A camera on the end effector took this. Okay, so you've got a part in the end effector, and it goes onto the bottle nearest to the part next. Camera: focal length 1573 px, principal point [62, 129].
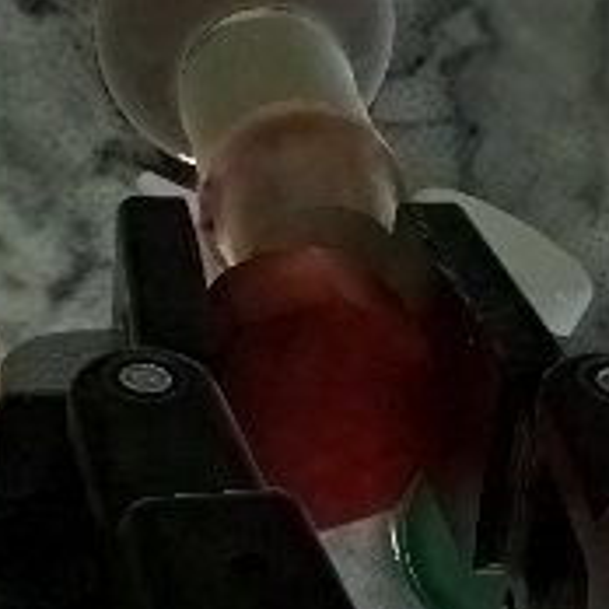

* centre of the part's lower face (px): [293, 356]
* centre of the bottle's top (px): [325, 277]
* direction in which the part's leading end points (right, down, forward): [-0.03, -0.29, 0.96]
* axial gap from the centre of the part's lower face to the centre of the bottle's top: 18.4 mm
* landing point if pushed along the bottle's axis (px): [272, 273]
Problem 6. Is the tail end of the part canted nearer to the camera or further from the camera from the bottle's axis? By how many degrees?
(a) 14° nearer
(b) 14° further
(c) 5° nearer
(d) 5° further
c
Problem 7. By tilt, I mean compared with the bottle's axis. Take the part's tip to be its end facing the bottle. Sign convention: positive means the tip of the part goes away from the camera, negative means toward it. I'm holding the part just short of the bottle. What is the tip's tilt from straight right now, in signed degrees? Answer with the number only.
5
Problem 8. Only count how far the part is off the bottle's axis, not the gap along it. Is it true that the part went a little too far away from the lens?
No
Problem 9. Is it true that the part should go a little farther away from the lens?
Yes
